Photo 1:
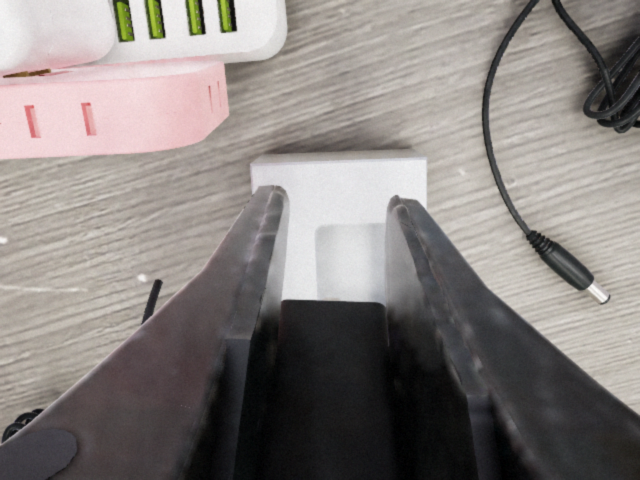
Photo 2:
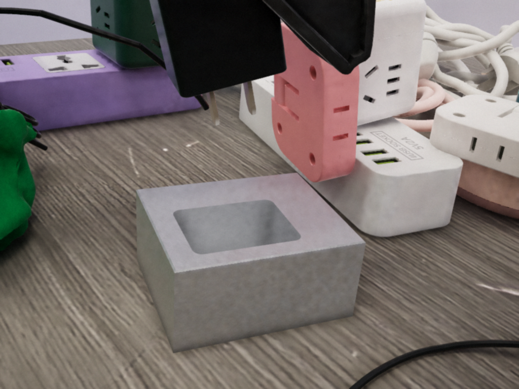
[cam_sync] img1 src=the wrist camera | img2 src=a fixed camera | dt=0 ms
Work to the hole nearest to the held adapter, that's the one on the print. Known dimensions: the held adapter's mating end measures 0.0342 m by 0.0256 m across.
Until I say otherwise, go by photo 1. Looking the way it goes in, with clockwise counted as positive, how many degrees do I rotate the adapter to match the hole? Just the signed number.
-4

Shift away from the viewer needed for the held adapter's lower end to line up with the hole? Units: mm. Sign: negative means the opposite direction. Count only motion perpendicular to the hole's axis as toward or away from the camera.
1.1

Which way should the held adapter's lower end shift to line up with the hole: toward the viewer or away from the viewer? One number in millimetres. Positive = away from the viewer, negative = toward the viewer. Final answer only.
1.1

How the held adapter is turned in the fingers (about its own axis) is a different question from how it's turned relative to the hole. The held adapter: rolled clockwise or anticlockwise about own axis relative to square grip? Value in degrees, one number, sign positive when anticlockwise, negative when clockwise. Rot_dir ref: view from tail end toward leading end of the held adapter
1

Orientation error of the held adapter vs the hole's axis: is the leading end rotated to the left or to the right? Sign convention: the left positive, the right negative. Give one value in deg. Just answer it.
-1

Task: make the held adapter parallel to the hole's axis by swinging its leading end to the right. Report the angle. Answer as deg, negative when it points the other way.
-1

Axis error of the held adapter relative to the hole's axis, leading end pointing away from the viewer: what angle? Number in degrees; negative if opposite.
-14

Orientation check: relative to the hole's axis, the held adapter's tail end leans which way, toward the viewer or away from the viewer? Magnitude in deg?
away, 14°
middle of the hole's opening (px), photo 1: (361, 280)
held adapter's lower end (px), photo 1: (330, 319)
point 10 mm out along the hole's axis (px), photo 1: (362, 289)
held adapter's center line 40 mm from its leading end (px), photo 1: (328, 434)
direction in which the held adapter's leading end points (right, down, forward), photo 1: [0.03, -0.46, 0.89]
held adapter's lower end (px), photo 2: (234, 118)
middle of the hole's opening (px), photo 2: (236, 224)
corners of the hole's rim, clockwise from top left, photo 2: (171, 210), (270, 198), (304, 239), (195, 255)
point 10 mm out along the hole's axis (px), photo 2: (237, 199)
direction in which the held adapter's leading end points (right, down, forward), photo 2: [0.15, 0.84, 0.52]
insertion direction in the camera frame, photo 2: [-0.08, 0.88, 0.46]
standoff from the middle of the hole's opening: 35.3 mm
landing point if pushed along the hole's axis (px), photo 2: (228, 211)
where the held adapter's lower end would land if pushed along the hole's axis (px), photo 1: (331, 278)
